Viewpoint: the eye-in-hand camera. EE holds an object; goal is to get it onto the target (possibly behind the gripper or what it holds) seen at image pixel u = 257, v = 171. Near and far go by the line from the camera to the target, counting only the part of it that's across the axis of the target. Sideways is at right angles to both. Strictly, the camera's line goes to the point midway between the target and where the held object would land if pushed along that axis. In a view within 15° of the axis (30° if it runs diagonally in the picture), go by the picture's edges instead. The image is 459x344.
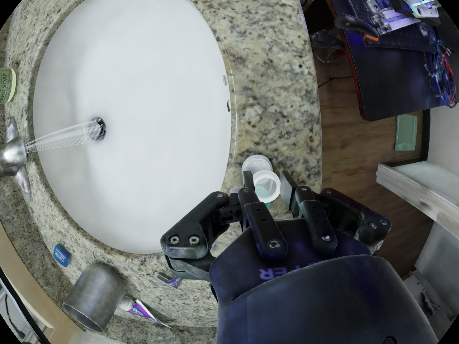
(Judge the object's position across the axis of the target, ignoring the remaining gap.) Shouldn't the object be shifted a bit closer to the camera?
Yes
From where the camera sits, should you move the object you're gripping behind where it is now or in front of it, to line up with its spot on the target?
In front
